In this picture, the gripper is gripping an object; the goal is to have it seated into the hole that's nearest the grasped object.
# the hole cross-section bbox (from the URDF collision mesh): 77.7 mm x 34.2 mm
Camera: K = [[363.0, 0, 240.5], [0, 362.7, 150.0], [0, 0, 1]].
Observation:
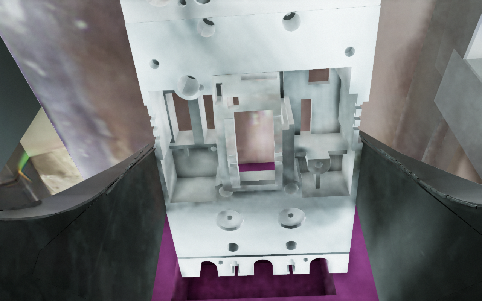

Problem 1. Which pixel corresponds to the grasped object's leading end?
(262, 249)
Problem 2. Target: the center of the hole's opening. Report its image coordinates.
(251, 264)
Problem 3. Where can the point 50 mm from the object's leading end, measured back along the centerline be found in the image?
(257, 165)
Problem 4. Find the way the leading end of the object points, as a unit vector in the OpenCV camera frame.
[0.07, 0.84, 0.53]
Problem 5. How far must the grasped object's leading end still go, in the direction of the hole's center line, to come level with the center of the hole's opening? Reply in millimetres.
8.9 mm
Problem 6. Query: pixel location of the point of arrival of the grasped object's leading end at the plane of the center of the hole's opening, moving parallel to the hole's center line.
(263, 258)
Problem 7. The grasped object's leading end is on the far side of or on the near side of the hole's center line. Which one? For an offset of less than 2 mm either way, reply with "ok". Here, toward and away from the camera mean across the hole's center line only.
Far side
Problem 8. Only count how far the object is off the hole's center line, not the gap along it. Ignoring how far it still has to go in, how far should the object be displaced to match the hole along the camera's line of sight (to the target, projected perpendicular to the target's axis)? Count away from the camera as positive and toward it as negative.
-2.7 mm
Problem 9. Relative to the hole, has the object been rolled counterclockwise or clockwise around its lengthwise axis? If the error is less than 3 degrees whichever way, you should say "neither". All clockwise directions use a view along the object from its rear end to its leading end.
neither
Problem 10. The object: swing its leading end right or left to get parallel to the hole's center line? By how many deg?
Right, 1 degree
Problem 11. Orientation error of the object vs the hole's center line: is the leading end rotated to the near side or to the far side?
Near side
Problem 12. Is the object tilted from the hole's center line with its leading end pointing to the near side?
Yes
